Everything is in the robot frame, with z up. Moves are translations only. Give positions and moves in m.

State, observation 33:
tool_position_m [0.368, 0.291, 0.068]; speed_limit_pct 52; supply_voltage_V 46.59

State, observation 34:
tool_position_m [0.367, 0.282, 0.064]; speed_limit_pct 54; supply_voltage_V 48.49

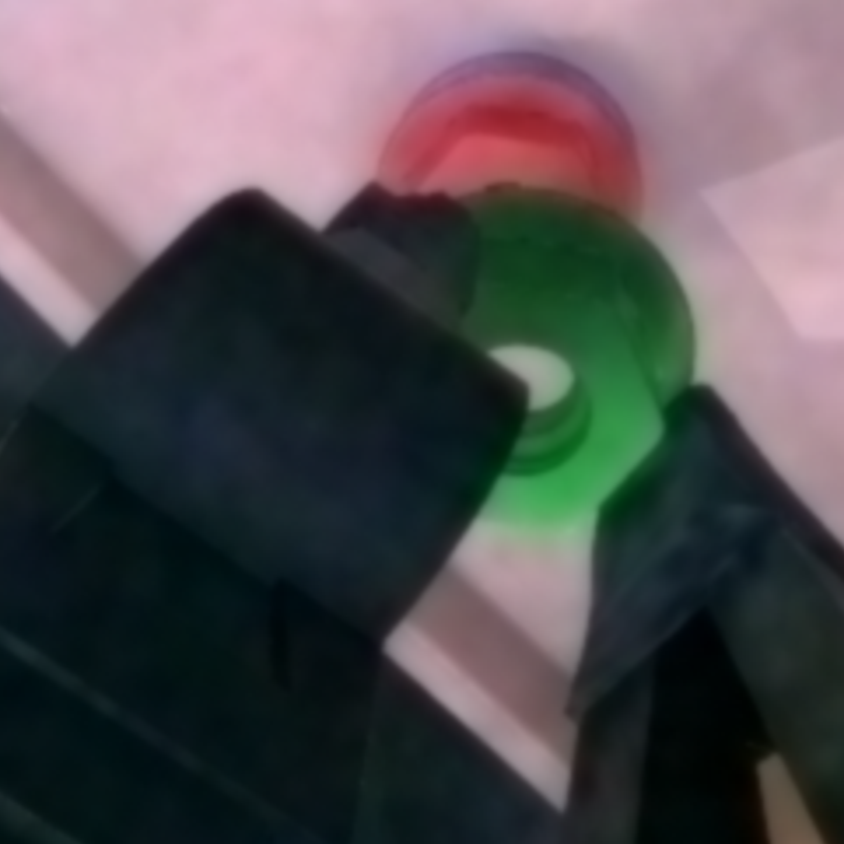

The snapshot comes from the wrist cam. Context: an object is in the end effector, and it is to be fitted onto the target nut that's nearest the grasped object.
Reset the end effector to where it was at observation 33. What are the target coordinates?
[0.368, 0.291, 0.068]
